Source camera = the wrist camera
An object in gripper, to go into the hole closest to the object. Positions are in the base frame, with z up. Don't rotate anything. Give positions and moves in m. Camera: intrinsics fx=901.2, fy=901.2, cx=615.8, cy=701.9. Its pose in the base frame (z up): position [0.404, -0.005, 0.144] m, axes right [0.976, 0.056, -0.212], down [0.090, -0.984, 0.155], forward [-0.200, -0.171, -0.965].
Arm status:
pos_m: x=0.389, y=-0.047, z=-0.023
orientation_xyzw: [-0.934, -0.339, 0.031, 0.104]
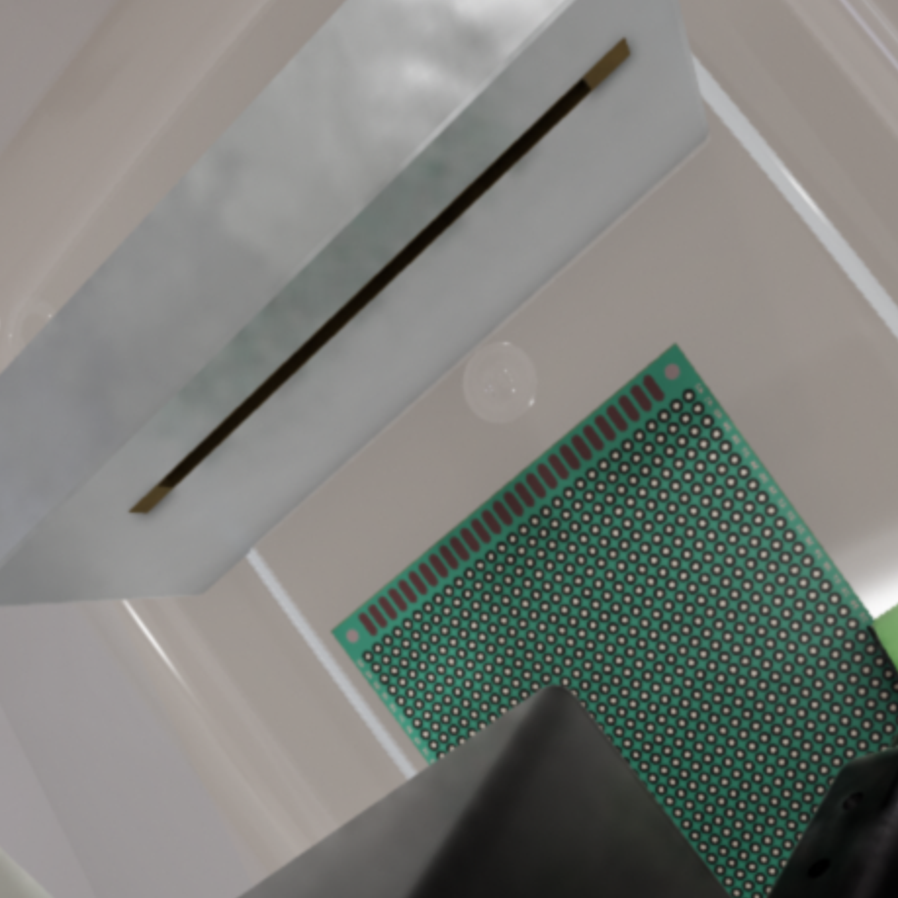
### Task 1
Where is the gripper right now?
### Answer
x=0.389, y=-0.047, z=-0.023
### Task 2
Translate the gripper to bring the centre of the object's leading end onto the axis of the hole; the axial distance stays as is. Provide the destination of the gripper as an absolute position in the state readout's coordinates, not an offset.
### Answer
x=0.395, y=-0.042, z=0.008
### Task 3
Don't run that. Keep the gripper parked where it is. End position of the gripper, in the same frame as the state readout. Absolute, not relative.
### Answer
x=0.389, y=-0.047, z=-0.023
